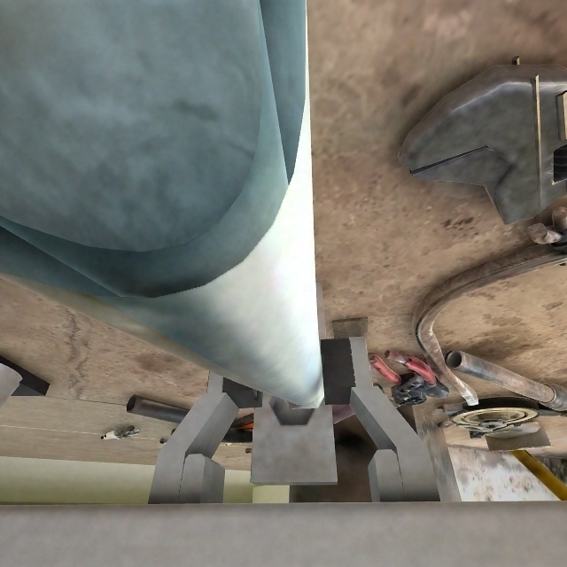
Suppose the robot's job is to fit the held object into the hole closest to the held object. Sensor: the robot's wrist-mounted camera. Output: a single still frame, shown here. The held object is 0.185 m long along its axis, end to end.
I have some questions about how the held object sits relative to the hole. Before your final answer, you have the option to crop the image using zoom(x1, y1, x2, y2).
zoom(190, 250, 440, 500)
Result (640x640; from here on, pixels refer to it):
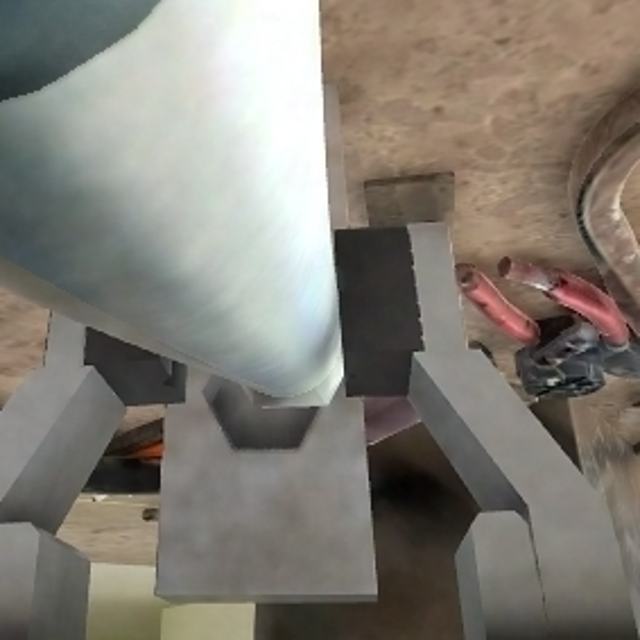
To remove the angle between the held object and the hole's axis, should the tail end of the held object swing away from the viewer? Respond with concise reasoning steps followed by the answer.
Leading end at [294, 348]
50 mm back along its center line: [276, 321]
If it were straight, that would be at [273, 251]
The difference has a component of 64.6 px toward the viewer
At about 5.73 px/mm, that's 64.6 / 5.73 = 11.3 mm
Its tail end leans asin(11.3 / 50) = 13° that way, so its leading end points away from the viewer
Answer: yes
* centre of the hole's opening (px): [264, 390]
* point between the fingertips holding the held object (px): [256, 243]
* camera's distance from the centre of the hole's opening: 21.9 cm
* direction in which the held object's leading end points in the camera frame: [0.12, 0.37, 0.92]
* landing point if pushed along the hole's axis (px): [302, 385]
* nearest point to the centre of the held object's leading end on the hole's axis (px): [252, 354]
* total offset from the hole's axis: 9.2 mm
